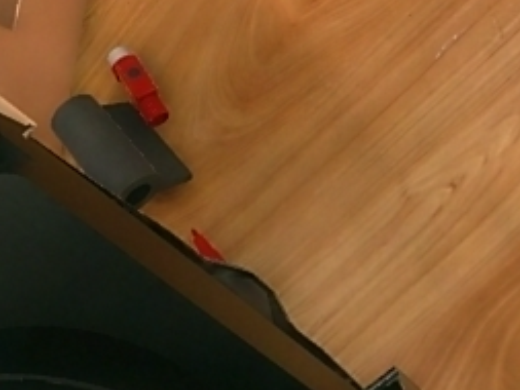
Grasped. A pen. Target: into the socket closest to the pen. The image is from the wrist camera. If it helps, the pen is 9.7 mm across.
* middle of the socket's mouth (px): (138,195)
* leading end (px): (192,229)
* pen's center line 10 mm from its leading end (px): (204,248)
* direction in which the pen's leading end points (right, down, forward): [-0.46, -0.76, 0.46]
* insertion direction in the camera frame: [-0.61, -0.76, 0.22]
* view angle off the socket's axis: 64°
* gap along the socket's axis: 23.7 mm
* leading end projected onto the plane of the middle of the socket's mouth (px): (155,183)
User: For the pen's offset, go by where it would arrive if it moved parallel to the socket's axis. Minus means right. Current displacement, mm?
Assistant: -7.7 mm
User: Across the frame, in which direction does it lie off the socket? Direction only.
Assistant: right
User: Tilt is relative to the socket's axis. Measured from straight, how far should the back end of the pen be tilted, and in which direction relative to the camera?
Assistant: 15°, away from the camera
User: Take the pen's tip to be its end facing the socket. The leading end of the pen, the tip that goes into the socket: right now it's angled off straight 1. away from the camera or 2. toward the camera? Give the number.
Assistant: 1
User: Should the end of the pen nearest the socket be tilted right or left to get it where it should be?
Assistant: left
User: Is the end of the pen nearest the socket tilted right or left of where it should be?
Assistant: right
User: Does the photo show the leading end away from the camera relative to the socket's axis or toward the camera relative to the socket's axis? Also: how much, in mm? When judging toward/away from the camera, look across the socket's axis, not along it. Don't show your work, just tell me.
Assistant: away, 1.8 mm
